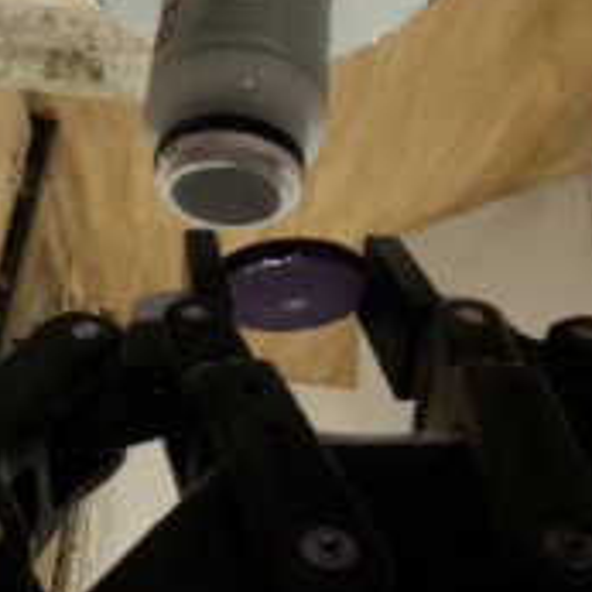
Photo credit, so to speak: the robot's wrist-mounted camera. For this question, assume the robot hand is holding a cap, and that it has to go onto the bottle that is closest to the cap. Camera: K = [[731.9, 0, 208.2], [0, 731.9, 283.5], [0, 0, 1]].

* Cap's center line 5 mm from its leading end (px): (289, 298)
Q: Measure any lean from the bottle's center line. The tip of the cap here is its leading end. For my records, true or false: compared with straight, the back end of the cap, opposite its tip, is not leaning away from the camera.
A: True
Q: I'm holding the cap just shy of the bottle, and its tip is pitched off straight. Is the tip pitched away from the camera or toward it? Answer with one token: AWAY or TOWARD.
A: AWAY
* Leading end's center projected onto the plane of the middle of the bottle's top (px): (292, 200)
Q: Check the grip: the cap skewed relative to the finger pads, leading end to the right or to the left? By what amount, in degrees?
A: Can't tell exactly from this view: somewhere between 27° left and 12° right. I'd look again from closer, or from another side.
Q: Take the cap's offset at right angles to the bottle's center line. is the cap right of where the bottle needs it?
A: yes
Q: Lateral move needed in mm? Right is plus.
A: -16.7 mm
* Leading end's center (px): (287, 280)
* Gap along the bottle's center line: 22.3 mm
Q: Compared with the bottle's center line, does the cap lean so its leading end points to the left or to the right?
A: Left
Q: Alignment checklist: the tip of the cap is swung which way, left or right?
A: left
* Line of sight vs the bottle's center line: 58°
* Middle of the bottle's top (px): (226, 199)
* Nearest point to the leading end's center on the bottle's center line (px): (217, 277)
